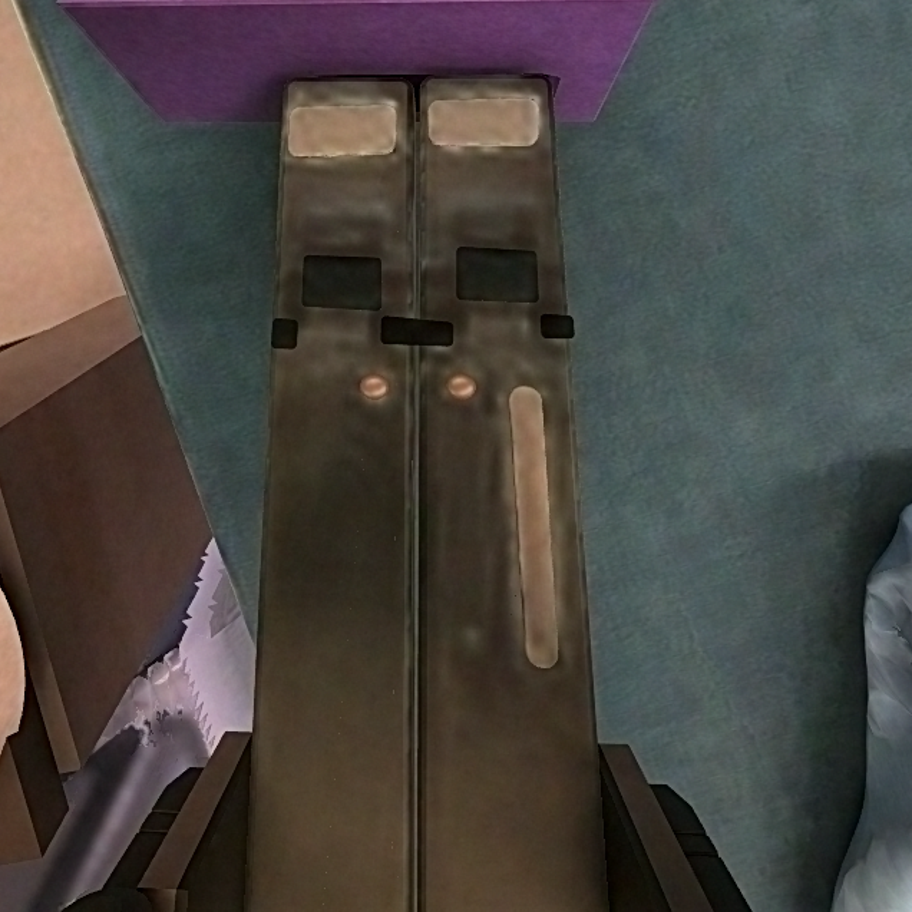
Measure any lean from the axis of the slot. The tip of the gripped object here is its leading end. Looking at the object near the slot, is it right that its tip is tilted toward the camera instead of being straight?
Yes
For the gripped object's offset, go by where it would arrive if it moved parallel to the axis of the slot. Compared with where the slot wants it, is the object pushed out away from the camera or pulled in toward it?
Pulled in
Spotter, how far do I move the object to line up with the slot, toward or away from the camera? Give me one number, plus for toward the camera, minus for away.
-9.0 mm
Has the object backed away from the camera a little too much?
No
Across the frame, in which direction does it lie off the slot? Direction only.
left
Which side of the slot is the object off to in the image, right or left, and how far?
Left, 3.4 mm
